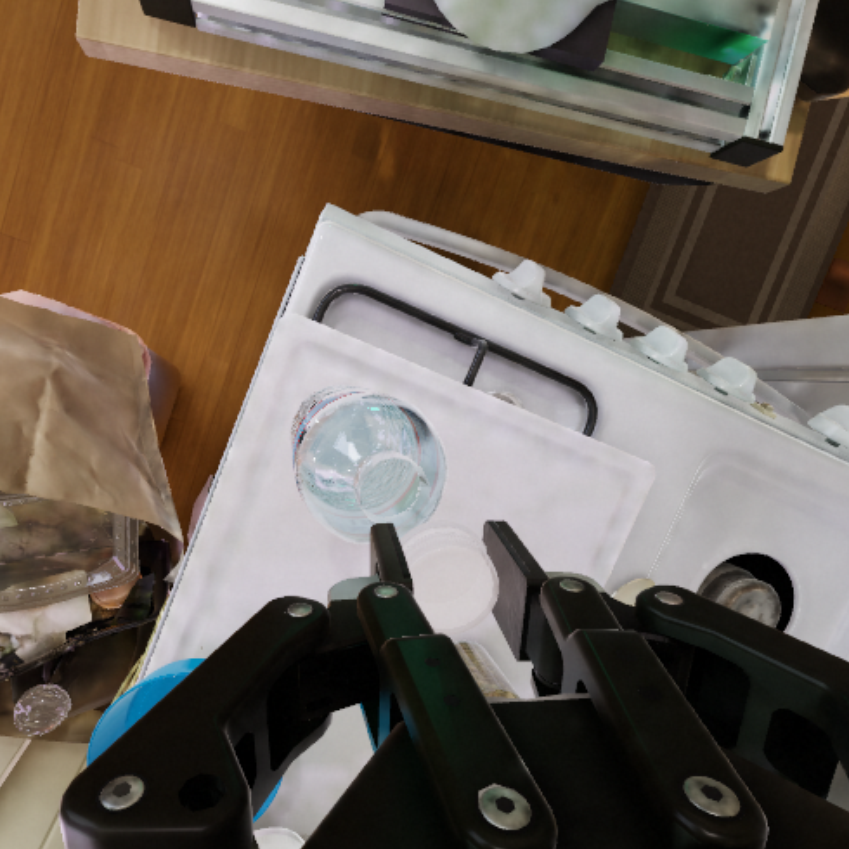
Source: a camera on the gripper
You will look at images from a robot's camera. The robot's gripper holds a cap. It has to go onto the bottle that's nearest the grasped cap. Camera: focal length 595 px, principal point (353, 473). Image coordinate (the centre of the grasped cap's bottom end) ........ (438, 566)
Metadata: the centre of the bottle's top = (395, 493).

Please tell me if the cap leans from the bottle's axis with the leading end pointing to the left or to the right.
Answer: right
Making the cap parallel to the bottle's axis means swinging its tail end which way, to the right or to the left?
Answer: right
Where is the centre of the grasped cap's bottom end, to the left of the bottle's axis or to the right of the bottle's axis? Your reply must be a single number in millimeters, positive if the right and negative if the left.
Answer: 6
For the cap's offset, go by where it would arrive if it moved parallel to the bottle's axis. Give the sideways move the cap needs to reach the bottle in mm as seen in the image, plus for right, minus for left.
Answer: -6 mm
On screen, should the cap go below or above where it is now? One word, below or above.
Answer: above
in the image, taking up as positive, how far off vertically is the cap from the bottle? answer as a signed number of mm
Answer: -14 mm
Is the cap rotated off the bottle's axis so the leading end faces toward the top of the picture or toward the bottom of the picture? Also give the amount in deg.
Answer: 8.9° up
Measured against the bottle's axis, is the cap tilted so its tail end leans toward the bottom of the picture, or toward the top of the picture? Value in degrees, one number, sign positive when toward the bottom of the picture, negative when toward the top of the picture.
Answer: 8.9
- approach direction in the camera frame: [-0.13, -0.16, 0.98]
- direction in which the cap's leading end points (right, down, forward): [-0.05, -0.32, 0.95]
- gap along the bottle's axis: 36 mm
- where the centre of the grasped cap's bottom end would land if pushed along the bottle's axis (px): (410, 533)
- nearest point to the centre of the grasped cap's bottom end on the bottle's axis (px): (420, 519)
